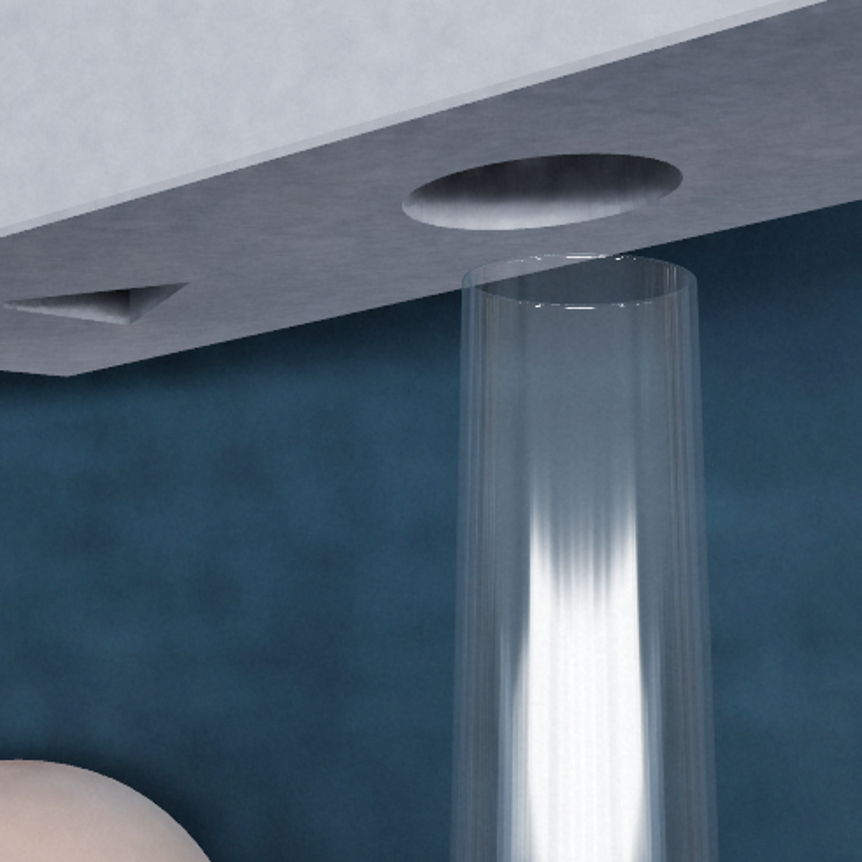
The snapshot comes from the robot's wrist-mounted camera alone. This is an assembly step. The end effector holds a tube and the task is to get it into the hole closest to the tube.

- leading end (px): [579, 279]
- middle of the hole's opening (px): [542, 194]
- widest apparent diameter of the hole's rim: 281 px
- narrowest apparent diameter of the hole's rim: 70 px
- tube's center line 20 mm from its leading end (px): [581, 527]
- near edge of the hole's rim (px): [537, 156]
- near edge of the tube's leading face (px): [577, 251]
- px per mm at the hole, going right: 11.8
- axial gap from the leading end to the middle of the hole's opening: 7.0 mm
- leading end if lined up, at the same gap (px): [551, 275]
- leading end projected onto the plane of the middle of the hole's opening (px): [569, 200]
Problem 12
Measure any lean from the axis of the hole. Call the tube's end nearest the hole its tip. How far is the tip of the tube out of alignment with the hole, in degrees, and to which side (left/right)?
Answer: 6 degrees, right
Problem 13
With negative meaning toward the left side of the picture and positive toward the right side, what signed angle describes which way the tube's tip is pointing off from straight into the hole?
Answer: +6°
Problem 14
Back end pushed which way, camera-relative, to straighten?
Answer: Away from the camera.
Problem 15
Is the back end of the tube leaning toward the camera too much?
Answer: Yes
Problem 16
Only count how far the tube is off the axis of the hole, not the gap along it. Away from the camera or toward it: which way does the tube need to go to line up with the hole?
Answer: toward
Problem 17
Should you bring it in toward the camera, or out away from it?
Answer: In toward the camera
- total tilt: 6°
